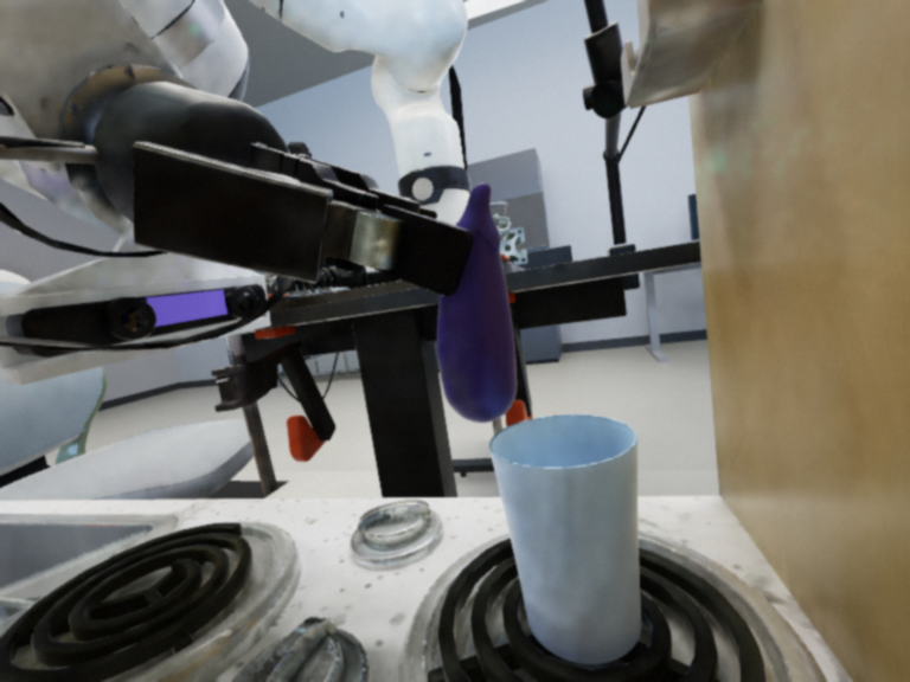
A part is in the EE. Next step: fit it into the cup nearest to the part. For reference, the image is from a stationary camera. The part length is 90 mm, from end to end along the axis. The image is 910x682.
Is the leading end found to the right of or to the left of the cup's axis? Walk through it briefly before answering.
Leading end at [484, 420], cup at [559, 437]
Gap along the axis ≈ 1.1 mm
Pushed straight in, it lands at [484, 423]
Its miss has a component of 72.2 px to the left
Scale that way ≈ 2.73 px/mm
Offset = 72.2 / 2.73 = 26.4 mm
Answer: left

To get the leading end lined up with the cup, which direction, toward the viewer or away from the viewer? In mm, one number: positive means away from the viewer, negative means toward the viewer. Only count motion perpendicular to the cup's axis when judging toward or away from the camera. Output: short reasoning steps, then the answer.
Leading end at [484, 420], cup at [559, 437]
Gap along the axis ≈ 1.1 mm
Pushed straight in, it lands at [484, 423]
Its miss has a component of 21.1 px away from the viewer
Scale that way ≈ 0.92 px/mm
Offset = 21.1 / 0.92 = 22.9 mm
Answer: -22.9

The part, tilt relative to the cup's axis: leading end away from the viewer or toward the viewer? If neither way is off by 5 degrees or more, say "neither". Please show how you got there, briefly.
If it were straight, the part would be seen about 72° from end-on
It's seen about 71° from end-on
Its top leans 72 - 71 = 1° toward the viewer, so its leading end points away from the viewer
Answer: neither

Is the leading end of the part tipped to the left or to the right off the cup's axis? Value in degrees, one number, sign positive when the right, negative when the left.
-5

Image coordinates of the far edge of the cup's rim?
[551, 416]

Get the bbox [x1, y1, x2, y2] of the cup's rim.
[492, 414, 634, 467]

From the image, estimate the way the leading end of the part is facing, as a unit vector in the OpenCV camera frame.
[0.07, 0.99, 0.13]
